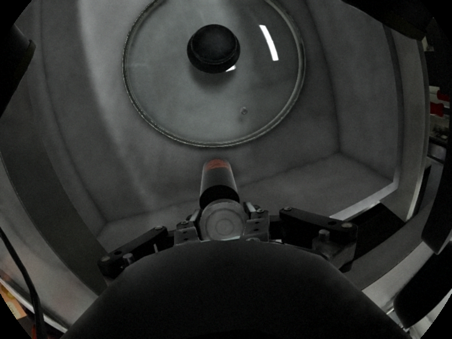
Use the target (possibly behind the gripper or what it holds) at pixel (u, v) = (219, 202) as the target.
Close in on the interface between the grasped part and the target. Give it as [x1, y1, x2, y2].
[160, 160, 270, 270]
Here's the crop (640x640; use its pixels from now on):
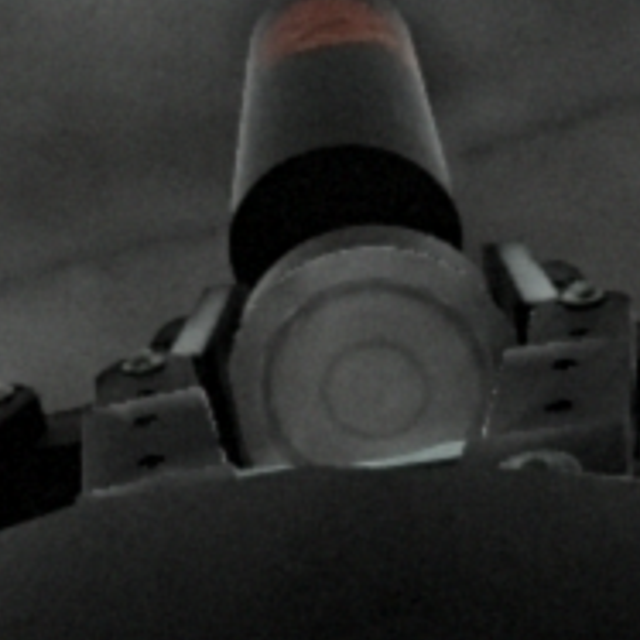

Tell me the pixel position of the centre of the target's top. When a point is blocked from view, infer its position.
(346, 249)

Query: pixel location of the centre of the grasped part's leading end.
(374, 358)

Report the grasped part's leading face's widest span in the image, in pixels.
274

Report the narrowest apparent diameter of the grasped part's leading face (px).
253

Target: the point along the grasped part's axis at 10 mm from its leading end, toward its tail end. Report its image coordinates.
(375, 383)

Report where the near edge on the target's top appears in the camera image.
(335, 144)

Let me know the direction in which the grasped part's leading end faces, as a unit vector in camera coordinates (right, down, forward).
[-0.02, -0.07, 1.00]

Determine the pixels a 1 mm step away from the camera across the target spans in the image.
4.9

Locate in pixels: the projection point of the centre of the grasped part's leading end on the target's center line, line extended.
(355, 358)

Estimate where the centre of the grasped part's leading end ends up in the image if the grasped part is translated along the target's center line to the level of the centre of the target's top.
(362, 249)

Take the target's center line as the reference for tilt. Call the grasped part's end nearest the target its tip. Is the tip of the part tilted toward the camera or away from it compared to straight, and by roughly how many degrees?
Away from the camera, 19°

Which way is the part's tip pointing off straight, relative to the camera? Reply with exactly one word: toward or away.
away

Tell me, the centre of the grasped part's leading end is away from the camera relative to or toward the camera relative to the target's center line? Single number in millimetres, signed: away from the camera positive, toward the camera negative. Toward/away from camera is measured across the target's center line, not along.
0.4
